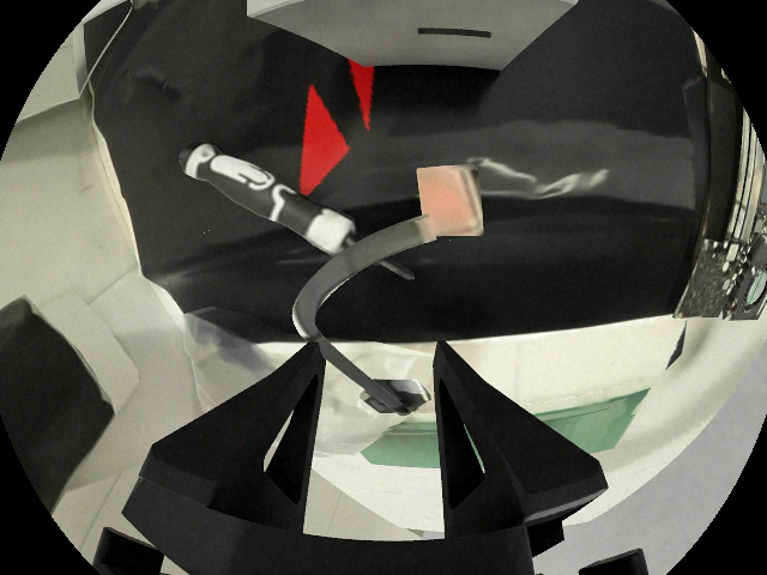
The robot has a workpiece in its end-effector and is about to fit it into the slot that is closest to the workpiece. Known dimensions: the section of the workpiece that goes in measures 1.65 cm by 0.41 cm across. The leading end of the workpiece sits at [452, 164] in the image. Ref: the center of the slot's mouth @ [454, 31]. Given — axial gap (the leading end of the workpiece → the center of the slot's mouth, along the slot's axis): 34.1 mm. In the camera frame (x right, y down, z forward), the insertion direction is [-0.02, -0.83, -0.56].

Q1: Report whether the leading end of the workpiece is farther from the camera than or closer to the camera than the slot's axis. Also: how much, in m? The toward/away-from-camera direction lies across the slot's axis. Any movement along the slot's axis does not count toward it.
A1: 0.004 m closer
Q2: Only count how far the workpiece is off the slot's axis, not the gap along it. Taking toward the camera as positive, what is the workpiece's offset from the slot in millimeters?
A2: 4 mm
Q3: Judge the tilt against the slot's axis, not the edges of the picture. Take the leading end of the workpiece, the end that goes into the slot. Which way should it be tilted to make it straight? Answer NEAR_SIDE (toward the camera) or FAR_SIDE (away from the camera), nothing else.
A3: FAR_SIDE
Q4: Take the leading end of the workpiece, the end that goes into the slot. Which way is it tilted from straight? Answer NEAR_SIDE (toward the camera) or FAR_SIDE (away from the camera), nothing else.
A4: NEAR_SIDE
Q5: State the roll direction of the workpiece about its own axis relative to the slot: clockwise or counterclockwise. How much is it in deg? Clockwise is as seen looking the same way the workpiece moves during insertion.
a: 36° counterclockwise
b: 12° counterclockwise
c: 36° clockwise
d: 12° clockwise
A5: d
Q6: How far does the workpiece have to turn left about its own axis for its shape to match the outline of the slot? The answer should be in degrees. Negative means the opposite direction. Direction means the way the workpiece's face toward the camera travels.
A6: 12
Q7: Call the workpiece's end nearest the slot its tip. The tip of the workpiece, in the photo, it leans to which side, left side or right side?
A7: right
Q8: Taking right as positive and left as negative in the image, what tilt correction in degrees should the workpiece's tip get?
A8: -2°
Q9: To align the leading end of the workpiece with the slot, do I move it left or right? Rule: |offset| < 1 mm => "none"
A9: none
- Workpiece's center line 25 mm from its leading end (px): [443, 251]
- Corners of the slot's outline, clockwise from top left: [415, 28], [493, 32], [490, 38], [417, 34]
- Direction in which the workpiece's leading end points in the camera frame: [-0.02, -0.75, -0.67]
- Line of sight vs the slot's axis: 71°
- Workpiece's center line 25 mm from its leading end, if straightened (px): [445, 257]
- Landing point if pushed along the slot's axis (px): [454, 26]
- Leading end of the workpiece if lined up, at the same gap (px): [452, 162]
